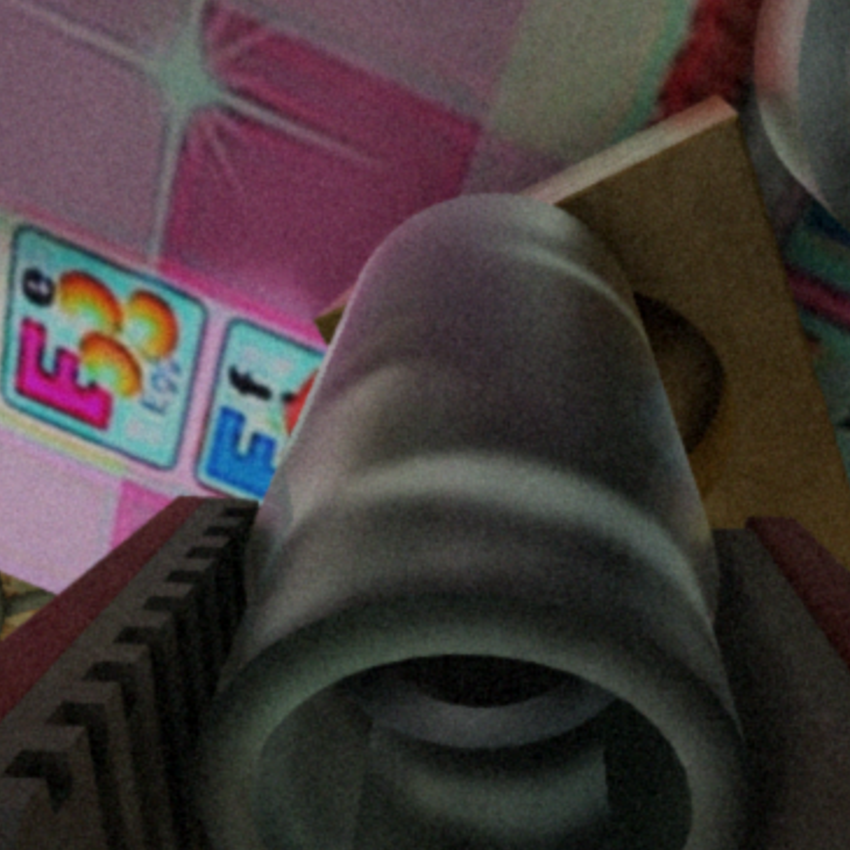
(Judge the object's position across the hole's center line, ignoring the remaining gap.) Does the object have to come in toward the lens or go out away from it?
out

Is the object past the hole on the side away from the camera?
No

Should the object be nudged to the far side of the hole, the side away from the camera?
Yes

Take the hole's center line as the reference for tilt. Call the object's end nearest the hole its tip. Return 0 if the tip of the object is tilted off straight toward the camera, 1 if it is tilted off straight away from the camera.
0

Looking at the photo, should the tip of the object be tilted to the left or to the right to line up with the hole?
To the right.

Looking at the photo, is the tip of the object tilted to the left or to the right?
To the left.

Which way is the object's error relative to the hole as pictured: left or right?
Left

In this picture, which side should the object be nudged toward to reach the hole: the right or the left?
It should be nudged toward the right.
